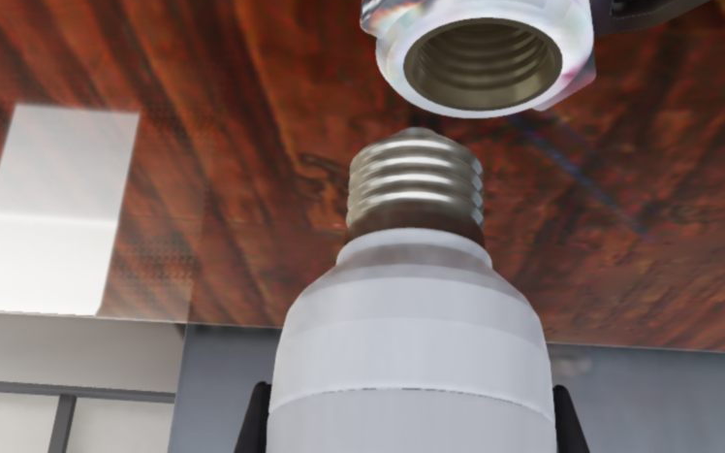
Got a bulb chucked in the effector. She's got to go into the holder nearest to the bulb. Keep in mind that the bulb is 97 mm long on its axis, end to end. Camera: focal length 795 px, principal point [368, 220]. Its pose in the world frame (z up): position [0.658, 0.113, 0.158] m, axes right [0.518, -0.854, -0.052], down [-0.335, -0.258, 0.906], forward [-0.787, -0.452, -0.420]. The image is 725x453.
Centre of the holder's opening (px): [481, 68]
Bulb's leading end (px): [416, 139]
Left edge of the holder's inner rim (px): [411, 69]
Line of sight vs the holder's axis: 54.3°
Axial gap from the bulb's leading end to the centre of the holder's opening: 18 mm
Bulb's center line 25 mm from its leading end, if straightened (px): [413, 254]
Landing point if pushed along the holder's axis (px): [419, 67]

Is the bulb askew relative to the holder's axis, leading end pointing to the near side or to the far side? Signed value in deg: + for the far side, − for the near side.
+3.1

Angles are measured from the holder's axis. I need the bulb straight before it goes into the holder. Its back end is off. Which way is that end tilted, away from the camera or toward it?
Toward the camera.

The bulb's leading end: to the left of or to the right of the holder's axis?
Left

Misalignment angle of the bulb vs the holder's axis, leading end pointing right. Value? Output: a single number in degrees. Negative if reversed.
-0.5

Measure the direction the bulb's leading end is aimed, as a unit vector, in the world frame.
[-0.05, -0.03, -1.00]

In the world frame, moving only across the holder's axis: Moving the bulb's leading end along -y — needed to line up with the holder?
Yes

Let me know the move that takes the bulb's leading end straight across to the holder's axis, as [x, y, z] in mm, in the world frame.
[7.4, -10.8, 0.0]
